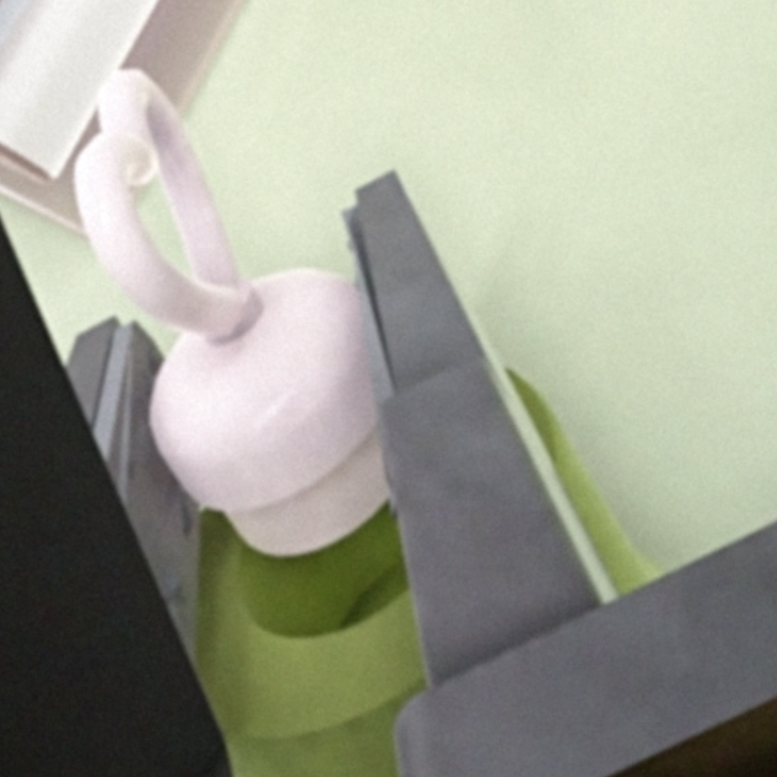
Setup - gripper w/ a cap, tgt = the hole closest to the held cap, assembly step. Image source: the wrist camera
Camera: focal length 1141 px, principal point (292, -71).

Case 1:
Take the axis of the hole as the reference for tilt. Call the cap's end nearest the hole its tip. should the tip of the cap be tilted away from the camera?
no
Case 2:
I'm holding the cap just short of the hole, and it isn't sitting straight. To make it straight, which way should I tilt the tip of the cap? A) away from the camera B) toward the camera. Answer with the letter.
B
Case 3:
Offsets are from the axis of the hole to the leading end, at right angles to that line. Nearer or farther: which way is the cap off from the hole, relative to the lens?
Farther
